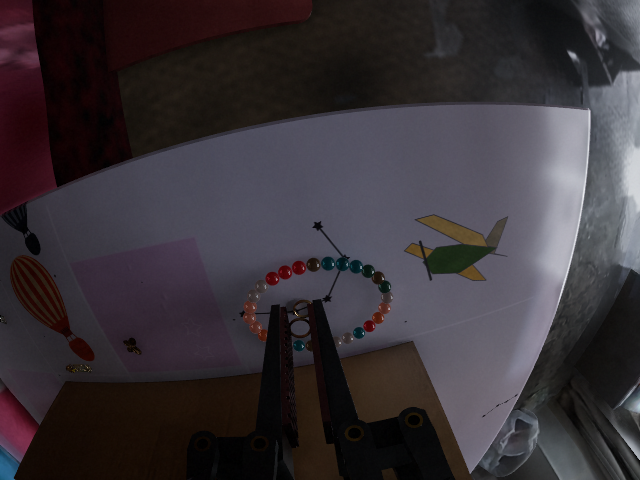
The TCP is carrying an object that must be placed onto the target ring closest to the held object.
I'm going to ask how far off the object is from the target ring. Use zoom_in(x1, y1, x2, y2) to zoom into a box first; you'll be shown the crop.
zoom_in(240, 270, 340, 370)
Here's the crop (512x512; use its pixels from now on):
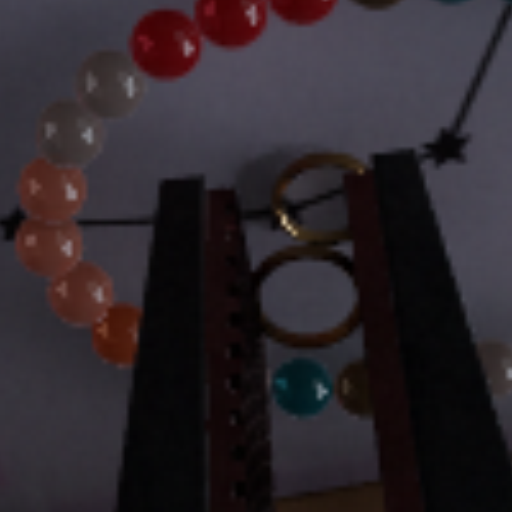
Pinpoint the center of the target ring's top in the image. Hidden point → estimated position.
(329, 207)
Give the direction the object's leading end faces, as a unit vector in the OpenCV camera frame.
[-0.09, -0.27, 0.96]
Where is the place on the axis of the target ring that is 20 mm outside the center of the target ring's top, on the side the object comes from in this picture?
(343, 319)
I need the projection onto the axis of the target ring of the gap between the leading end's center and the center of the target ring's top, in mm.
16
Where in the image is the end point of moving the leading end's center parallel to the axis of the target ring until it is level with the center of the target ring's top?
(296, 205)
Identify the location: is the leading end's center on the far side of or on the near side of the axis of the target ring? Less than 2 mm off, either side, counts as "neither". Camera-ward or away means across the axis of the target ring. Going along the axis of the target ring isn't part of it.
neither
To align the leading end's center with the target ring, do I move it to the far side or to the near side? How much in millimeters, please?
1 mm to the far side
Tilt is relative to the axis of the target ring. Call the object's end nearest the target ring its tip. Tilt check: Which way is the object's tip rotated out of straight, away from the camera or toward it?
The tip is rotated 7° away from the camera.
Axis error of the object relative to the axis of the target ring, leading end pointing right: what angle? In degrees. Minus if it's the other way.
1
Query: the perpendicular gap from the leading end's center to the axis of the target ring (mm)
4
